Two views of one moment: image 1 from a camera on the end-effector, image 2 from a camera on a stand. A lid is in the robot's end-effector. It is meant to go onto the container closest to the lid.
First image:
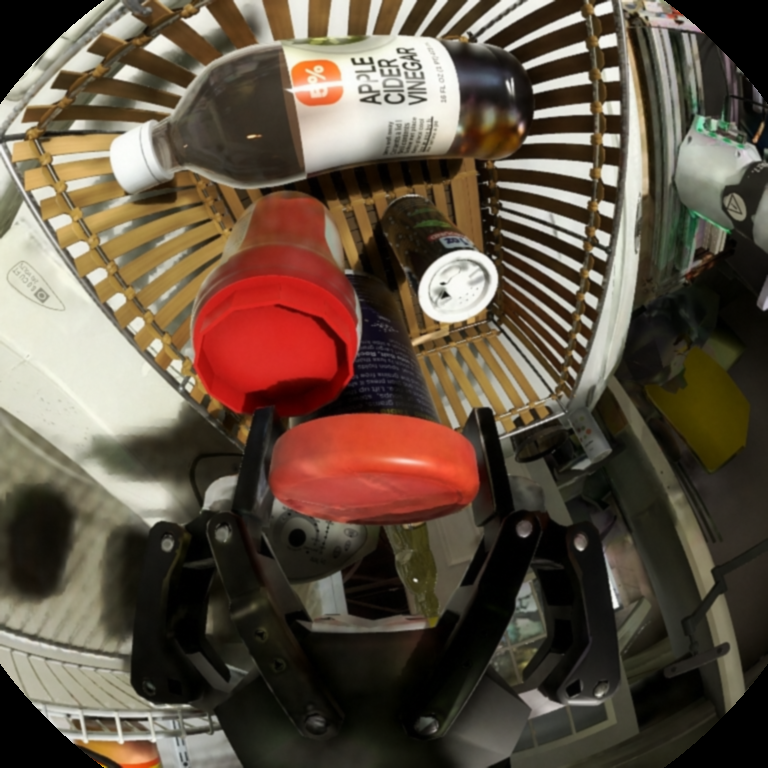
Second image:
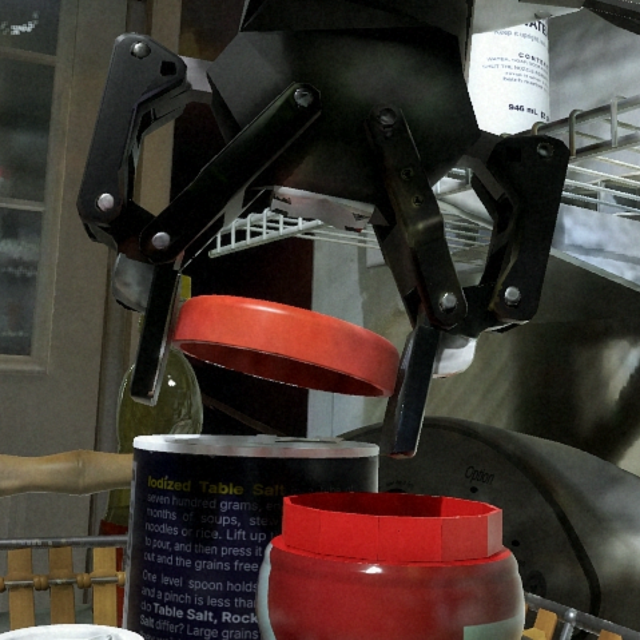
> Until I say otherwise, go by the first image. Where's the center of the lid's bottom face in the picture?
(374, 465)
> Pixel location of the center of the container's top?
(273, 370)
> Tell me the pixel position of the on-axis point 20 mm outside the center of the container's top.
(271, 415)
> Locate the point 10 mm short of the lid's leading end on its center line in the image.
(373, 494)
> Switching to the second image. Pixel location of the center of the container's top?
(390, 503)
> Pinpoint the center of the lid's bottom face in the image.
(281, 371)
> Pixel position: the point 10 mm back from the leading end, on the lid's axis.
(289, 337)
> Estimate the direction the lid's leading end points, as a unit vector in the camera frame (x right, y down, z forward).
[-0.22, 0.94, -0.24]
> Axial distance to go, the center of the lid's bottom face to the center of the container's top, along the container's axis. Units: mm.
34.3 mm
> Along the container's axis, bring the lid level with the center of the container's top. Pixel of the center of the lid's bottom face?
(275, 494)
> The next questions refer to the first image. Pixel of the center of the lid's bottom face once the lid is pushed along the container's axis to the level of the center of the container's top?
(358, 386)
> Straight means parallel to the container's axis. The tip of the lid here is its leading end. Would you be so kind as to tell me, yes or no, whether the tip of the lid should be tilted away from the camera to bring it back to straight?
Yes
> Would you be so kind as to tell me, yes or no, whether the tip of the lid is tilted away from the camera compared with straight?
No
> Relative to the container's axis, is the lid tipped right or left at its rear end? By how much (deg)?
left, 10.8°
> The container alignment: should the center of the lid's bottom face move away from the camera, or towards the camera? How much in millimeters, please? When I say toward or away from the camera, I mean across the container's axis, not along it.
towards, 12.2 mm
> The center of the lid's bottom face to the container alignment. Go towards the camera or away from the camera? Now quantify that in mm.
towards, 12.2 mm
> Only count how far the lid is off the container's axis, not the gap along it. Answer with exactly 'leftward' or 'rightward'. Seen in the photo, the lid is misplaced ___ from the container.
rightward
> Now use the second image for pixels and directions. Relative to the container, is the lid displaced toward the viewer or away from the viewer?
Away from the viewer
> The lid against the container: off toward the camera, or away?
away
